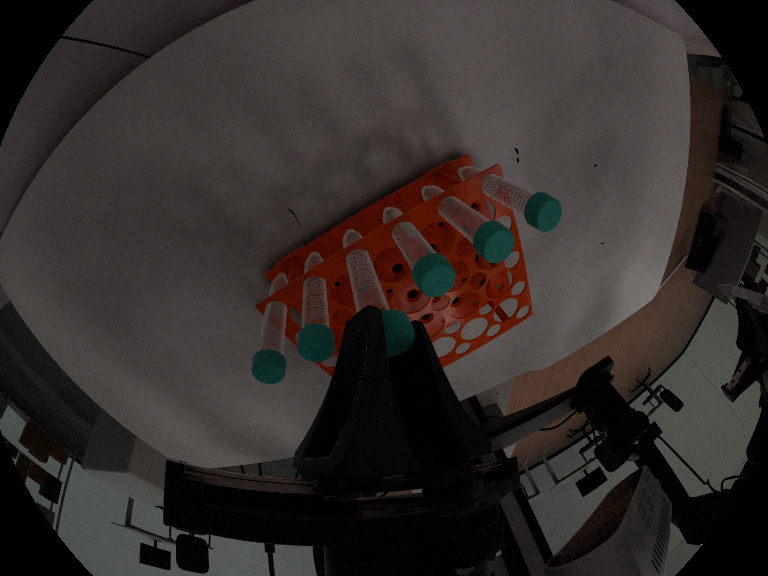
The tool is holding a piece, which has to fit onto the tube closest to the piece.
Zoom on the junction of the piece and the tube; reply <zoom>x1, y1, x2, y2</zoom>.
<zoom>320, 290, 420, 390</zoom>
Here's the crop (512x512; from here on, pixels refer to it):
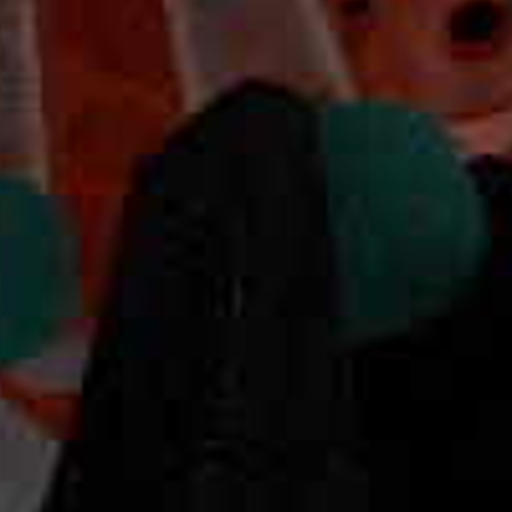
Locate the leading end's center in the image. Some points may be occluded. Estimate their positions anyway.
(348, 189)
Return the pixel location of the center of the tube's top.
(277, 129)
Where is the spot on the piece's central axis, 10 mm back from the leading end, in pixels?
(383, 259)
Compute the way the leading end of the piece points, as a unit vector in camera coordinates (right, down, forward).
[-0.30, -0.52, 0.80]
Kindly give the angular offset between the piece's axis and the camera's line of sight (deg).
44
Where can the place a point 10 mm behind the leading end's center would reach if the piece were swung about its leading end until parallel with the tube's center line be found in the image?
(373, 263)
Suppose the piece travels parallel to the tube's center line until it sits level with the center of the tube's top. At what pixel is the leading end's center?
(322, 114)
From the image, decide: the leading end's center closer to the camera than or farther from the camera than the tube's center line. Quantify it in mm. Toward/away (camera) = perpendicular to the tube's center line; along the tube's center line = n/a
0.1 mm closer
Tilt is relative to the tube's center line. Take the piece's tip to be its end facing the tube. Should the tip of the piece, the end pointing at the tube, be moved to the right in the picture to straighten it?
Yes
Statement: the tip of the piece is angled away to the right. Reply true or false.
false
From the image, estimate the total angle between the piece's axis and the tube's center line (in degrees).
5
